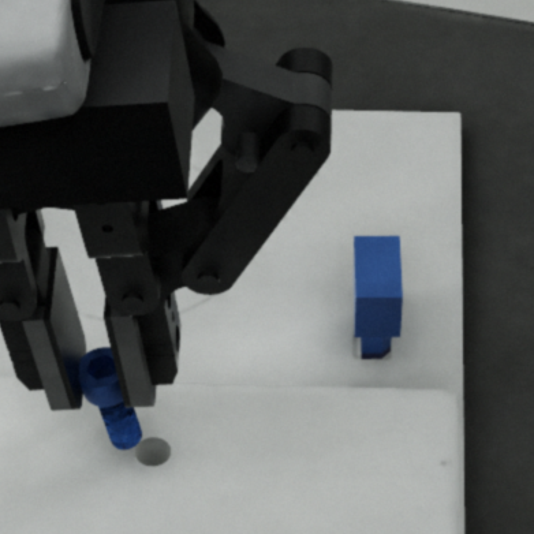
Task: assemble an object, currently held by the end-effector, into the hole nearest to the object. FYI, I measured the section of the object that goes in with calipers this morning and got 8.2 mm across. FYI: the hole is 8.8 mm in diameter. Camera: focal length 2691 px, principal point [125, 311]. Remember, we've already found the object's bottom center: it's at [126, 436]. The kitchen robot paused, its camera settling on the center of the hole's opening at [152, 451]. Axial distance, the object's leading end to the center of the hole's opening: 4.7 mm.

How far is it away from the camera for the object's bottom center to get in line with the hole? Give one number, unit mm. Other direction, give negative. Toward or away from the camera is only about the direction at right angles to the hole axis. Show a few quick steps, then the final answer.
Bottom at [126, 436], hole at [152, 451]
Gap along the axis ≈ 4.7 mm
Pushed straight in, it lands at [127, 448]
Its miss has a component of 4.8 px away from the camera
Scale that way ≈ 3.18 px/mm
Offset = 4.8 / 3.18 = 1.5 mm
Final answer: -1.5

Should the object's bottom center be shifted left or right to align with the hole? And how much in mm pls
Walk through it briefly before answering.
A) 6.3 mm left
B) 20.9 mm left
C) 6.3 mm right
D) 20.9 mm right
Bottom at [126, 436], hole at [152, 451]
Gap along the axis ≈ 4.7 mm
Pushed straight in, it lands at [127, 448]
Its miss has a component of 25.3 px left
Scale that way ≈ 4.02 px/mm
Offset = 25.3 / 4.02 = 6.3 mm
Final answer: C

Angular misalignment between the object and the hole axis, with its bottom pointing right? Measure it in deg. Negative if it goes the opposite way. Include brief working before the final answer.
Bottom at [126, 436]
20 mm back along its center line: [109, 387]
If it were straight, that would be at [122, 385]
The difference has a component of 13.7 px left
At about 4.13 px/mm, that's 13.7 / 4.13 = 3.3 mm
Its upper end leans asin(3.3 / 20) = 9° that way, so its bottom points right
Final answer: 9
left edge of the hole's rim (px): [134, 452]
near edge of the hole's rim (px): [153, 465]
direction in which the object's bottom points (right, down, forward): [0.21, 0.64, 0.74]
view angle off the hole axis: 38°
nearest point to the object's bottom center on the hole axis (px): [152, 439]
